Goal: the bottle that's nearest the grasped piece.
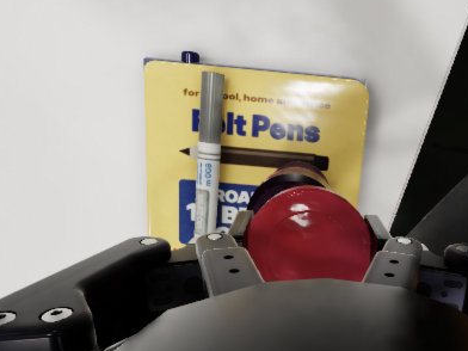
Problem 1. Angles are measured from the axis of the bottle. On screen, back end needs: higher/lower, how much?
Lower, 5°

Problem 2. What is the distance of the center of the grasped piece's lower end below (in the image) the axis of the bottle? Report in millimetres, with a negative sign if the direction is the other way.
0.6

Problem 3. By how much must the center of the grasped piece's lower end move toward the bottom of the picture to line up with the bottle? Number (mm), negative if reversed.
-0.6

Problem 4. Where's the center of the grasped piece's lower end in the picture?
(308, 243)

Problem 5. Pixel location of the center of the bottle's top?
(291, 225)

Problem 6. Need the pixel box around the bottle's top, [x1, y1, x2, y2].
[249, 184, 332, 265]

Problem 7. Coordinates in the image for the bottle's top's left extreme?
(249, 226)

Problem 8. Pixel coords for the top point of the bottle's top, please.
(290, 183)

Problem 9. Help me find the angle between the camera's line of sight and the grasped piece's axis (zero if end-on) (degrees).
10°

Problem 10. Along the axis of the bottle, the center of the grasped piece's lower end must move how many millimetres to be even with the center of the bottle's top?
Hard to tell when looking along the axis: about 24 to 46 mm. A look from the side would help.

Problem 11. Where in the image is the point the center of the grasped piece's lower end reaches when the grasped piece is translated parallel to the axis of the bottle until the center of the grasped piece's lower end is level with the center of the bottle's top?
(309, 226)

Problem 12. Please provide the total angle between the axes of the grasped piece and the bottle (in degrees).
5°
